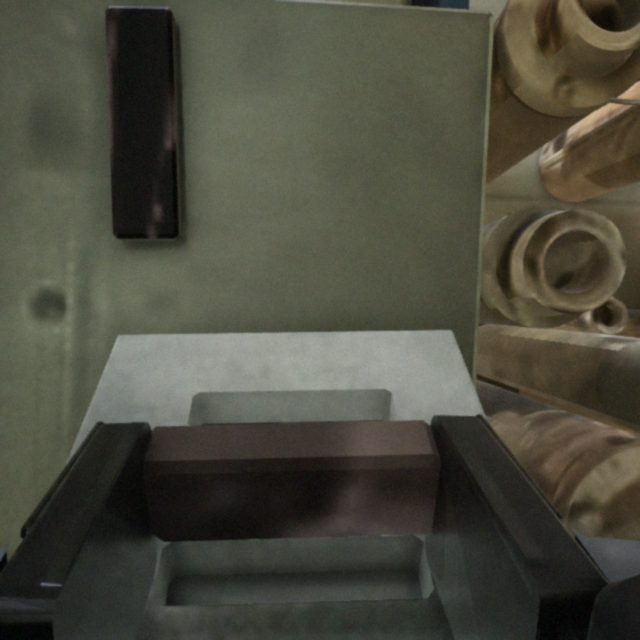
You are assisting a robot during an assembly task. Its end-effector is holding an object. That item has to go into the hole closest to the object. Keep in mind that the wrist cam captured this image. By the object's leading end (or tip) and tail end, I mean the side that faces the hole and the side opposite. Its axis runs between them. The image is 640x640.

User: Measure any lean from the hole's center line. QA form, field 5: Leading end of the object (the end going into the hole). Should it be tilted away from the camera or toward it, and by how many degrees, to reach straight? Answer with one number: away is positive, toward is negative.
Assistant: 3°
